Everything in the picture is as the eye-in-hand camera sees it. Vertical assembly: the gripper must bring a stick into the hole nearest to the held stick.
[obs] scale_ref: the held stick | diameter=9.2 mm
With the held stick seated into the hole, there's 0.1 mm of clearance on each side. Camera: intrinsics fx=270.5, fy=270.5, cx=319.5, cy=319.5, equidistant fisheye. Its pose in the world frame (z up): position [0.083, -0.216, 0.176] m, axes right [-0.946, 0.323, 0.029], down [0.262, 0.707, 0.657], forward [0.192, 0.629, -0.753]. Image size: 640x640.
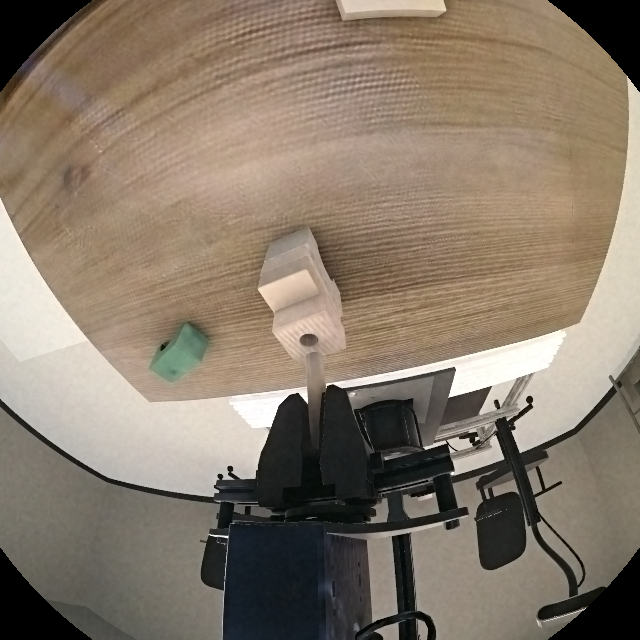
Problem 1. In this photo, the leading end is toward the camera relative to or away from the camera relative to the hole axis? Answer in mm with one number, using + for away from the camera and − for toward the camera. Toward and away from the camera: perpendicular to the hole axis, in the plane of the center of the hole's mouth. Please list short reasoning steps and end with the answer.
Leading end at (314, 356), hole at (308, 340)
Gap along the axis ≈ 6.2 mm
Pushed straight in, it lands at (313, 348)
Its miss has a component of 7.1 px away from the camera
Scale that way ≈ 1.31 px/mm
Offset = 7.1 / 1.31 = 5.4 mm
Answer: 5.4

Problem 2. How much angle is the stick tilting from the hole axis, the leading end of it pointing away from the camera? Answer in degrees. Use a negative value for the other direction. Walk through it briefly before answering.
Leading end at (314, 356)
30 mm back along its center line: (318, 409)
If it were straight, that would be at (315, 406)
The difference has a component of 3.8 px away from the camera
At about 1.09 px/mm, that's 3.8 / 1.09 = 3.5 mm
Its rear end leans asin(3.5 / 30) = 7° that way, so its leading end points toward the camera
Answer: -7

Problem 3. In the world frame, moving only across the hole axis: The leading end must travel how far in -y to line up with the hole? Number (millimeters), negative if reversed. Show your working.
Move right ≈ -2.6 mm, along [-0.94, 0.34, 0.00]
Move away from the camera ≈ -5.5 mm, along [0.34, 0.94, 0.00]
y: -2.6 × 0.34 + -5.5 × 0.94 = -6.1 mm
Answer: 6.1

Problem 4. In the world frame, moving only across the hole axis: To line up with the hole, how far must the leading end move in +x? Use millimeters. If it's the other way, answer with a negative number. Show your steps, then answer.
Move right ≈ -2.6 mm, along [-0.94, 0.34, 0.00]
Move away from the camera ≈ -5.5 mm, along [0.34, 0.94, 0.00]
x: -2.6 × -0.94 + -5.5 × 0.34 = 0.6 mm
Answer: 0.6

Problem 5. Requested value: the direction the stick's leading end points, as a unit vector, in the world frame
[0.01, -0.13, -0.99]

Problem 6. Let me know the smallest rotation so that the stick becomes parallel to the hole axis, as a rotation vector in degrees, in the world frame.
[7, 1, 0]

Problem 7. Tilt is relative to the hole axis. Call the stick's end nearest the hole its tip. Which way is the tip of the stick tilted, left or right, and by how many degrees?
Left, 3 degrees

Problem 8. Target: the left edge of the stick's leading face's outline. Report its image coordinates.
(305, 357)

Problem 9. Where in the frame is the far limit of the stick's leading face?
(314, 361)

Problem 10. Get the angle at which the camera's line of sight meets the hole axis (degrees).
45 degrees

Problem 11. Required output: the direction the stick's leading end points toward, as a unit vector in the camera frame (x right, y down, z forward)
[-0.08, -0.74, 0.67]

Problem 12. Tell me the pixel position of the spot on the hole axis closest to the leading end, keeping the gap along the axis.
(308, 349)
